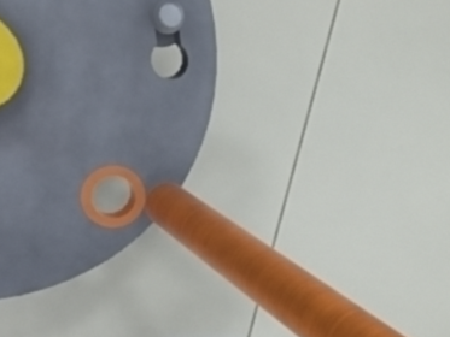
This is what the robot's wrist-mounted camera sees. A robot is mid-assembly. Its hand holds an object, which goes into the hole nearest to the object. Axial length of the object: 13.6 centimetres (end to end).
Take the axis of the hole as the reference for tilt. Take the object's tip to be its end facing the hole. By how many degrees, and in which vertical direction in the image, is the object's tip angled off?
4° up

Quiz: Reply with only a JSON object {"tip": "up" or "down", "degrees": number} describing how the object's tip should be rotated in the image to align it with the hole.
{"tip": "down", "degrees": 4}

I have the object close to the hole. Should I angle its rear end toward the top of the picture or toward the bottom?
Top

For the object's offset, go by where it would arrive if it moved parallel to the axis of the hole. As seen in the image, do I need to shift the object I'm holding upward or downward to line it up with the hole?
downward

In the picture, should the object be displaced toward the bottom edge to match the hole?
Yes

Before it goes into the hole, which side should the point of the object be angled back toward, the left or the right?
It should be angled back toward the right.

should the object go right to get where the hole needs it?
no

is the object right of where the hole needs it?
yes
